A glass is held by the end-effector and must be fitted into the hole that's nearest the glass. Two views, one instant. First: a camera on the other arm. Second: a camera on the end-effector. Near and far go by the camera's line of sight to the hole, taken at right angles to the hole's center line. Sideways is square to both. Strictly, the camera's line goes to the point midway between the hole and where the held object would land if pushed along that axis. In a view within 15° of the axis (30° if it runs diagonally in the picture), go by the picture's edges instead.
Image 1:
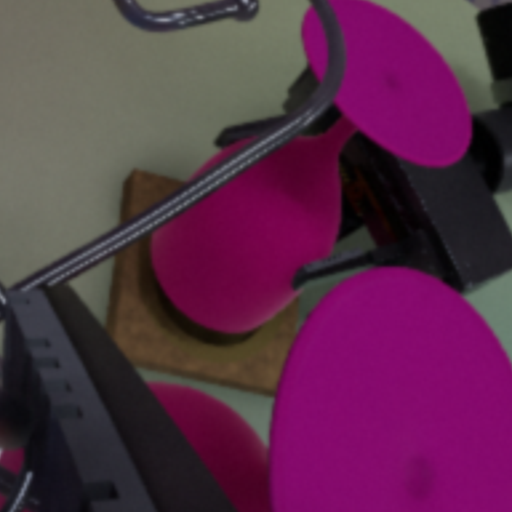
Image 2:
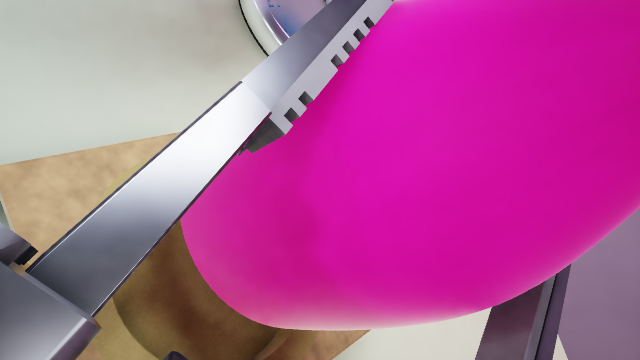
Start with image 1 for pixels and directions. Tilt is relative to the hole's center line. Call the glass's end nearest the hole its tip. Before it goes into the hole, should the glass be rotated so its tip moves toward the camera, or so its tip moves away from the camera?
It should be rotated so its tip moves away from the camera.
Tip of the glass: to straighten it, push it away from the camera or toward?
Away
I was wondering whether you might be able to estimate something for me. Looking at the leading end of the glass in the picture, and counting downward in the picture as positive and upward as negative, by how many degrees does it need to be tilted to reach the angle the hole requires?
-7°
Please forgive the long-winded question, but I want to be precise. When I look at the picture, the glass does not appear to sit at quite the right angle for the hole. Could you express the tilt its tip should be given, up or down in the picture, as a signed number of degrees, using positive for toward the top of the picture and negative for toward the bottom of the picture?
+7°
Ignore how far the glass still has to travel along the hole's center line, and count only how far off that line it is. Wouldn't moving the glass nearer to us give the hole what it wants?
No
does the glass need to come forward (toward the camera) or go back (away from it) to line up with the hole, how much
back, 14.3 mm
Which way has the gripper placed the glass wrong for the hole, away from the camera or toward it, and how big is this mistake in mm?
Toward the camera, 14.3 mm.
